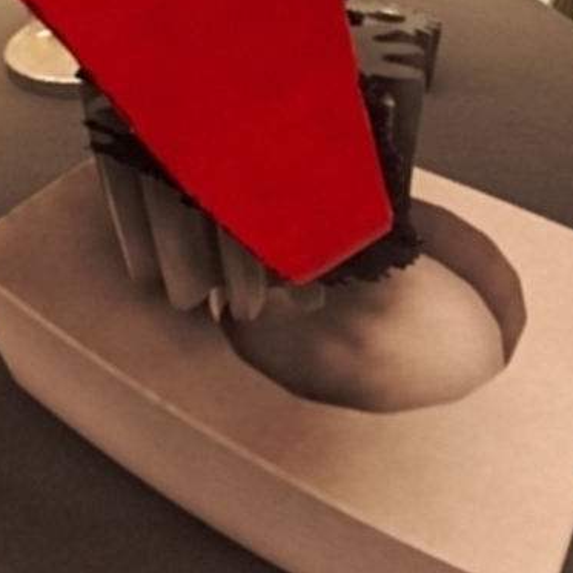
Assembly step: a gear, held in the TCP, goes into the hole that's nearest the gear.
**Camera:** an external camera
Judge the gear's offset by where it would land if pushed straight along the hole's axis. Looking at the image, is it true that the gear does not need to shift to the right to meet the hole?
No
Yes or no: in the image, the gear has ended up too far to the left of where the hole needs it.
Yes
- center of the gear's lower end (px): (261, 213)
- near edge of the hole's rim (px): (379, 413)
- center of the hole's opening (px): (371, 277)
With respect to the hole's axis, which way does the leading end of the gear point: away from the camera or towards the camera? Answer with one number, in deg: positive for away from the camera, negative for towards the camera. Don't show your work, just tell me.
+1
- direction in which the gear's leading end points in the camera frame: [-0.10, 0.69, 0.72]
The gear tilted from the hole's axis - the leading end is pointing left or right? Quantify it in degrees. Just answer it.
3° right
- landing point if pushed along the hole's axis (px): (261, 226)
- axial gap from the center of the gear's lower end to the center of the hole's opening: 2.5 mm
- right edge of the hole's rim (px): (523, 286)
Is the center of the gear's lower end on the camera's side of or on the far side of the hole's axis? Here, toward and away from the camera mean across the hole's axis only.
far side
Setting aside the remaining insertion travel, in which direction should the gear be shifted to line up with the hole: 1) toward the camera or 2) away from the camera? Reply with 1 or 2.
1
